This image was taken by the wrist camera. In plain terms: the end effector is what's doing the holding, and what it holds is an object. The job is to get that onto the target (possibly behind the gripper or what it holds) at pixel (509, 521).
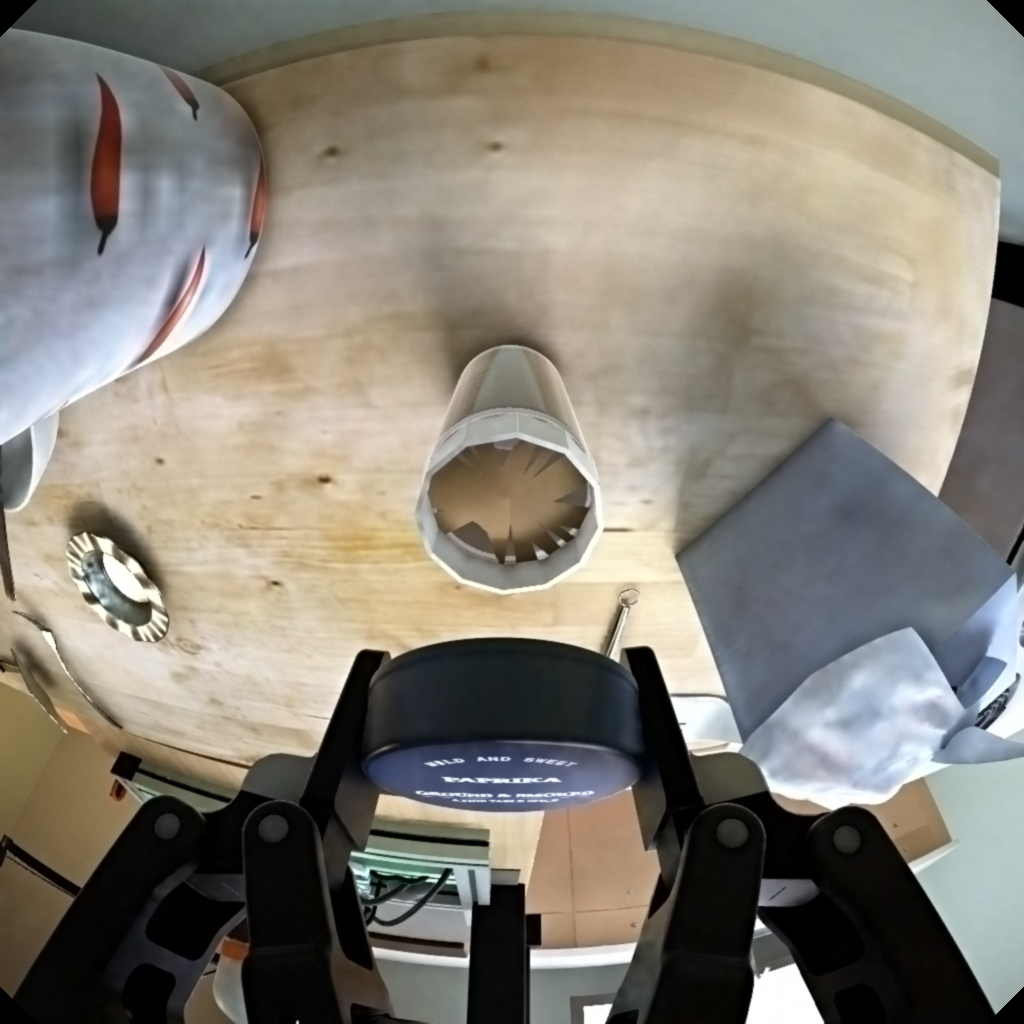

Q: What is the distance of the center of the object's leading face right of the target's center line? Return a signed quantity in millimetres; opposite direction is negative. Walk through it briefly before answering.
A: Leading end at (503, 707), target at (509, 521)
Gap along the axis ≈ 41.4 mm
Pushed straight on, it lands at (507, 574)
Its miss has a component of 0.6 px left
Scale that way ≈ 4.05 px/mm
Offset = 0.6 / 4.05 = 0.1 mm
Answer: -0.1
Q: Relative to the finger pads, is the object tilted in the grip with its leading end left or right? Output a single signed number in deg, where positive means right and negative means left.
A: -1
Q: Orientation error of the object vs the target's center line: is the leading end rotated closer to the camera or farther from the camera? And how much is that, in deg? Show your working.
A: If it were straight, the object would be seen about 55° from end-on
It's seen about 66° from end-on
Its back end leans 66 - 55 = 11° farther from the camera, so its leading end points closer to the camera
Answer: 11 degrees closer
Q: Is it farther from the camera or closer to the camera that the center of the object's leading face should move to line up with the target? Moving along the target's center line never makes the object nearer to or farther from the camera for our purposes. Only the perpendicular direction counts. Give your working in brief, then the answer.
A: Leading end at (503, 707), target at (509, 521)
Gap along the axis ≈ 41.4 mm
Pushed straight on, it lands at (507, 574)
Its miss has a component of 52.9 px farther from the camera
Scale that way ≈ 3.28 px/mm
Offset = 52.9 / 3.28 = 16.1 mm
Answer: Closer
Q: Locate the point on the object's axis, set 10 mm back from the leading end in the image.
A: (503, 755)
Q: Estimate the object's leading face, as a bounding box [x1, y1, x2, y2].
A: [370, 636, 638, 749]
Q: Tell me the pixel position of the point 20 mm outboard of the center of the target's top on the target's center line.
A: (507, 574)
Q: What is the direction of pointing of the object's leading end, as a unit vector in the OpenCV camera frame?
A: [0.00, -0.68, 0.74]
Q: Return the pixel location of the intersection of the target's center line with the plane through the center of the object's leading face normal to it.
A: (505, 652)
